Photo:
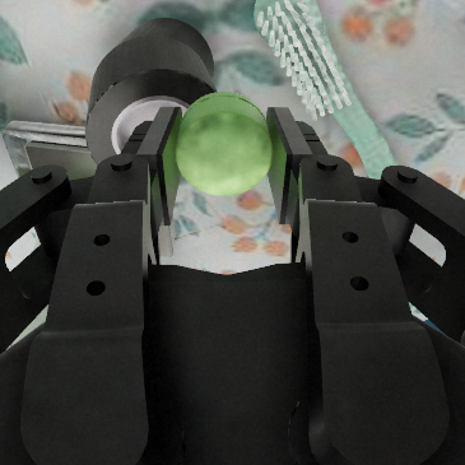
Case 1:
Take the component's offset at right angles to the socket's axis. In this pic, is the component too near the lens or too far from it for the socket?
Too near
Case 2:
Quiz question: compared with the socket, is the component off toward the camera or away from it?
Toward it
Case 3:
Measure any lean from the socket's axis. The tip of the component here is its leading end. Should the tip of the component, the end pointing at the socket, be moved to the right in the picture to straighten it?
No
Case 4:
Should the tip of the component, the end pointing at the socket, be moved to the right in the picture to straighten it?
No
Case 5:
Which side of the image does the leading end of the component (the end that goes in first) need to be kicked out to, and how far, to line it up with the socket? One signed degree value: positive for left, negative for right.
11.9°
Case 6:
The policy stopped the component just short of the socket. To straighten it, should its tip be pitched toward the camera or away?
Its tip should be pitched toward the camera.
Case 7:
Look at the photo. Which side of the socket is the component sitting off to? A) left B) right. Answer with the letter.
B
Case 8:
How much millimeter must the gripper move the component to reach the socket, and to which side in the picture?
24 mm to the left
